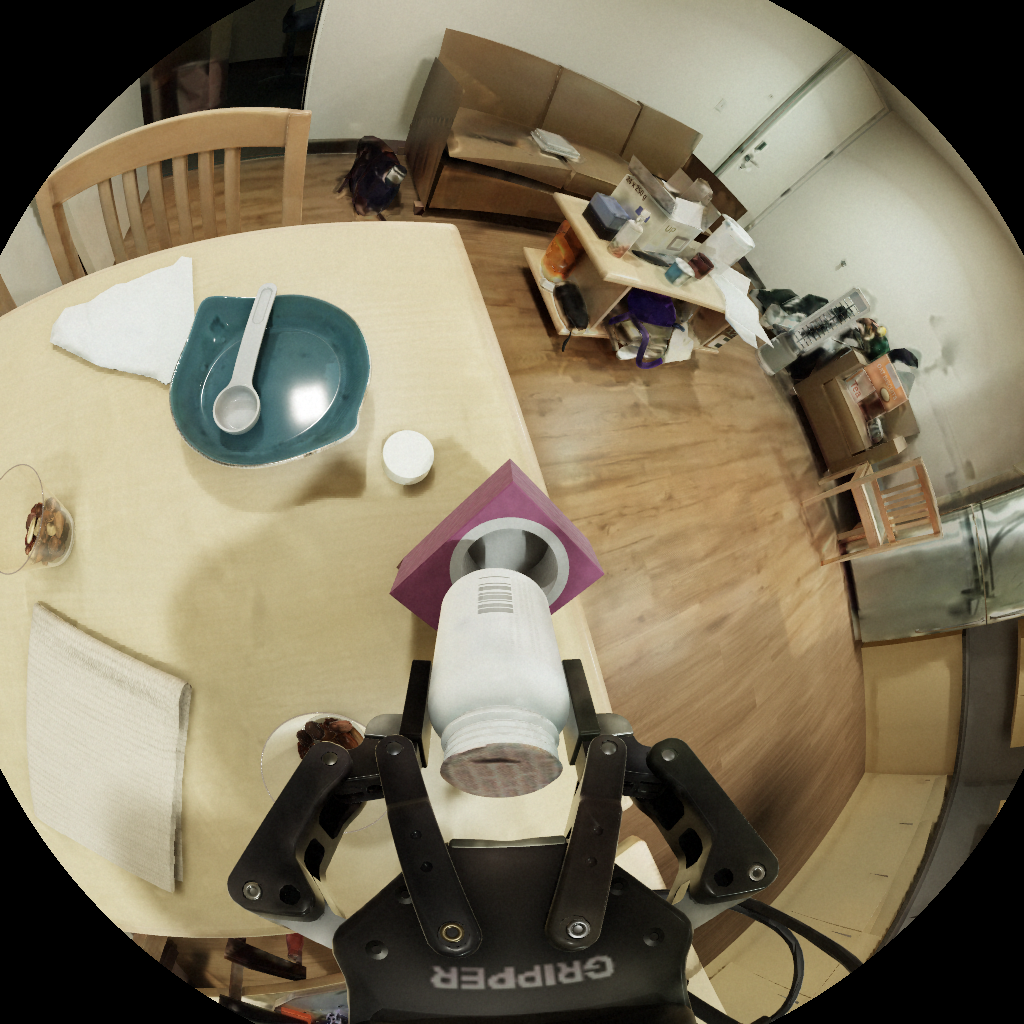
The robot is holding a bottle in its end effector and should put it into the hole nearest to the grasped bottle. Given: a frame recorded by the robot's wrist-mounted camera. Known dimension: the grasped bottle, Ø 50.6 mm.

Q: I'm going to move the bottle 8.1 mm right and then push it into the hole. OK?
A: Yes. It's already straight, so go ahead.
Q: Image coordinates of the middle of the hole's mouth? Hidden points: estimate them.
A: [509, 572]
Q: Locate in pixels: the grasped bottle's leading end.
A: [495, 610]
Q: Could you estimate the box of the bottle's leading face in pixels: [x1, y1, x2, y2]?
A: [443, 566, 546, 648]
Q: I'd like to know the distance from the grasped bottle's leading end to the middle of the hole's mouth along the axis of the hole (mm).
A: 34.4
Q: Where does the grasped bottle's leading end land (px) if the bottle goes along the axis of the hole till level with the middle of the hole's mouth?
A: [494, 573]
